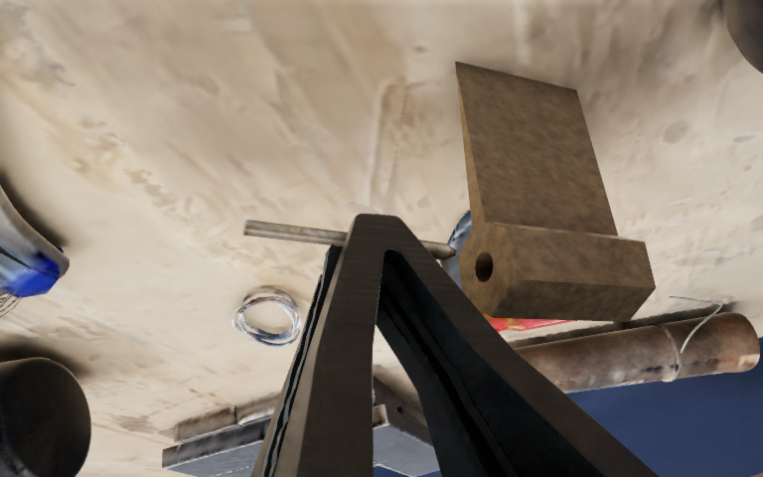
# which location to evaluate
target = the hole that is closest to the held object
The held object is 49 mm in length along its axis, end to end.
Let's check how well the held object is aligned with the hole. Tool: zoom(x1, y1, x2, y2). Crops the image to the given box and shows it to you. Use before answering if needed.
zoom(410, 190, 520, 300)
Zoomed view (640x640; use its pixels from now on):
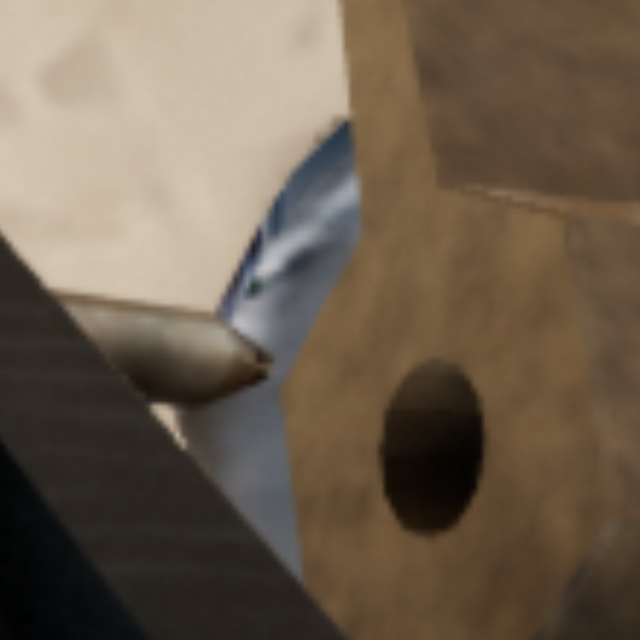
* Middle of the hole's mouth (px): (431, 447)
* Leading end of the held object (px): (265, 367)
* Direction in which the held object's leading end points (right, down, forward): [0.91, 0.12, 0.40]
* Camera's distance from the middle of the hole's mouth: 14.1 cm

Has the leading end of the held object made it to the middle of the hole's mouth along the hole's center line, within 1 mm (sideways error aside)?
No
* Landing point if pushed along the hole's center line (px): (460, 382)
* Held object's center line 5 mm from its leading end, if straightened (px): (154, 358)

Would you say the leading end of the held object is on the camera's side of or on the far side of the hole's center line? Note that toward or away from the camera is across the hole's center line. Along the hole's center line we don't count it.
Camera's side

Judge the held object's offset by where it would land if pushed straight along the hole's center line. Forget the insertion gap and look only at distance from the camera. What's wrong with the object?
Too close to the camera.

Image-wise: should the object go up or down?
Down

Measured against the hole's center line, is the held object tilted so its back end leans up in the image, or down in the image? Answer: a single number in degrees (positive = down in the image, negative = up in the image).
-2

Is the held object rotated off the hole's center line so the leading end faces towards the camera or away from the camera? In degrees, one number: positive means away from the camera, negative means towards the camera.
0
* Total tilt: 2°
